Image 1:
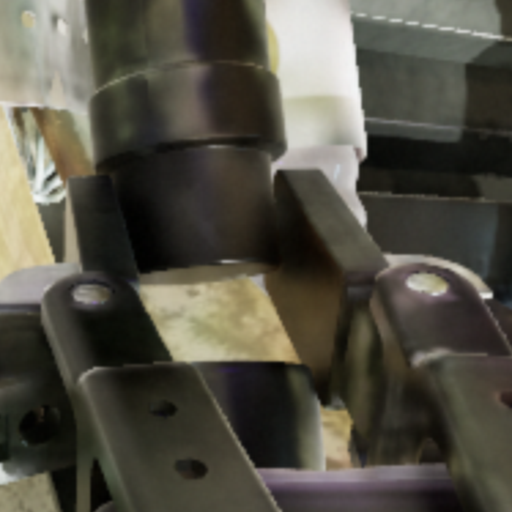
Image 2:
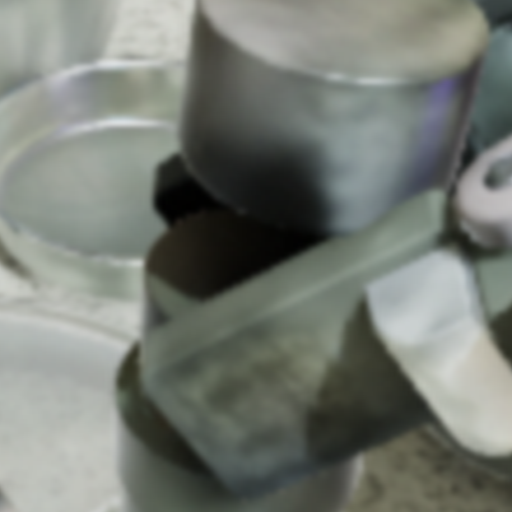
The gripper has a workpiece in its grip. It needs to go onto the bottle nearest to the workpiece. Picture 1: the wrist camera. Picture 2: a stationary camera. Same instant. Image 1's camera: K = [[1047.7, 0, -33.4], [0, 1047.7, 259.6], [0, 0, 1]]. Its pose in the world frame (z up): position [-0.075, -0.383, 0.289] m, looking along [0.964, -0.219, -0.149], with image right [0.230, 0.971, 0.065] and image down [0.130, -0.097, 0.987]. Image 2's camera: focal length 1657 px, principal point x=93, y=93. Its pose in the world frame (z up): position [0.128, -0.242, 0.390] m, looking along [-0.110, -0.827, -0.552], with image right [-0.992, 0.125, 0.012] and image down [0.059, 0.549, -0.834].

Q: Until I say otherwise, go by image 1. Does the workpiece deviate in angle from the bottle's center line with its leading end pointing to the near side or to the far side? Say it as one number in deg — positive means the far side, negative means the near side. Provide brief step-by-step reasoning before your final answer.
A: If it were straight, the workpiece would be seen about 88° from end-on
It's seen about 83° from end-on
Its rear end leans 88 - 83 = 5° to the near side, so its leading end points to the far side
=> 5
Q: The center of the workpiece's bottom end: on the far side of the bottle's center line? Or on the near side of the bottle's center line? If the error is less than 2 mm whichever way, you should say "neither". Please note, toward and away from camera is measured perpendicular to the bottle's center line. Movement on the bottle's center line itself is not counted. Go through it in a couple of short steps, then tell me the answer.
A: Image 1: leading end at x=209, y=372, bottle at x=200, y=275
Image 2: leading end at x=312, y=159, bottle at x=251, y=271
Let g be the gap along the axis, d the offset away from image 1's camera, and s the offset to the right in image 1
s ≈ 0.0 mm
In image 1 it looks 14.4 mm out along the axis: 0.99 g + 0.12 d = 14.4
In image 2 it looks 5.6 mm across the axis (right is positive): -0.97 d + 0.25 s = 5.6
Solving: g = 15.2 mm, d = -5.8 mm
=> Near side
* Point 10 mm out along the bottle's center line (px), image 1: x=206, y=339
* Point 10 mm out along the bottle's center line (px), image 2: x=257, y=201
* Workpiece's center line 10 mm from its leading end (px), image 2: x=328, y=80
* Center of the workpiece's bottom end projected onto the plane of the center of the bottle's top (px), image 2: x=301, y=268
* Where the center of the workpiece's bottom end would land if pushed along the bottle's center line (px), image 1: x=199, y=271
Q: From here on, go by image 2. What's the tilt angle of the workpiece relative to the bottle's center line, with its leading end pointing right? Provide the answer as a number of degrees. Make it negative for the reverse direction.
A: -5
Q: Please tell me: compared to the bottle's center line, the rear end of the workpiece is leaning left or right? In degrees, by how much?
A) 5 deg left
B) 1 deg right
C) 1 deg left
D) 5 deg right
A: D
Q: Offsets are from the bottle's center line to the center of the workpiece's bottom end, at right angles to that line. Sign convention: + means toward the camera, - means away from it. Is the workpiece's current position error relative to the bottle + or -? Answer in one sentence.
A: The error is -.
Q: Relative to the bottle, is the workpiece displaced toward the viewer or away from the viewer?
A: Away from the viewer
